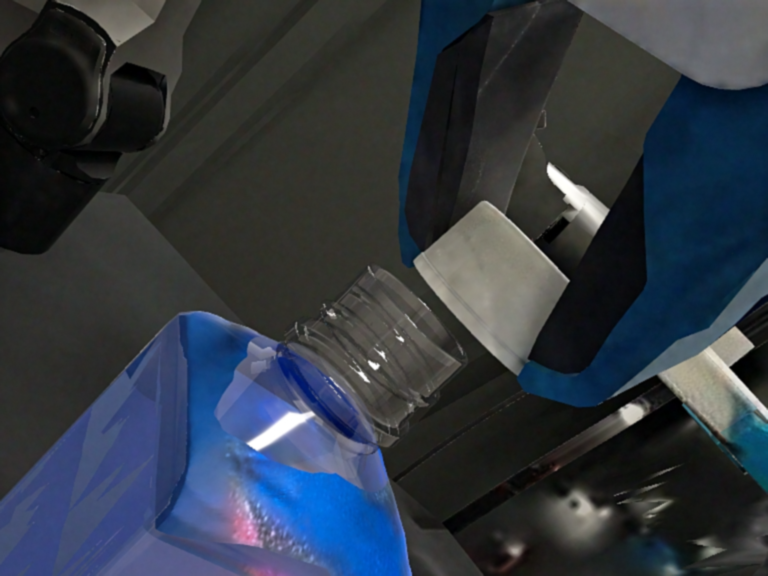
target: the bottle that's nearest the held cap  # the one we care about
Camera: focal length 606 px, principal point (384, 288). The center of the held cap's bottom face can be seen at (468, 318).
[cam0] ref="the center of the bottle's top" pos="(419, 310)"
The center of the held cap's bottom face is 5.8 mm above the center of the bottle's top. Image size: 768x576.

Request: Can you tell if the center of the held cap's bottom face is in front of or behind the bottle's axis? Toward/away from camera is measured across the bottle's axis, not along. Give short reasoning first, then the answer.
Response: Leading end at (468, 318), bottle at (419, 310)
Gap along the axis ≈ 5.8 mm
Pushed straight on, it lands at (452, 333)
Its miss has a component of 7.5 px away from the viewer
Scale that way ≈ 0.61 px/mm
Offset = 7.5 / 0.61 = 12.3 mm
So: behind
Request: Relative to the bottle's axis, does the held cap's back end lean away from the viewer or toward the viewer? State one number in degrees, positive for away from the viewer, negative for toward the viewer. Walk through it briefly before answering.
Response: If it were straight, the held cap would be seen about 84° from end-on
It's seen about 85° from end-on
Its back end leans 85 - 84 = 1° away from the viewer, so its leading end points toward the viewer
So: 1
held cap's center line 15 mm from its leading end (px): (512, 277)
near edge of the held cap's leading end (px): (464, 326)
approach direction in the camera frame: [-0.70, 0.69, 0.17]
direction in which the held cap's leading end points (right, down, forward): [-0.71, 0.69, 0.15]
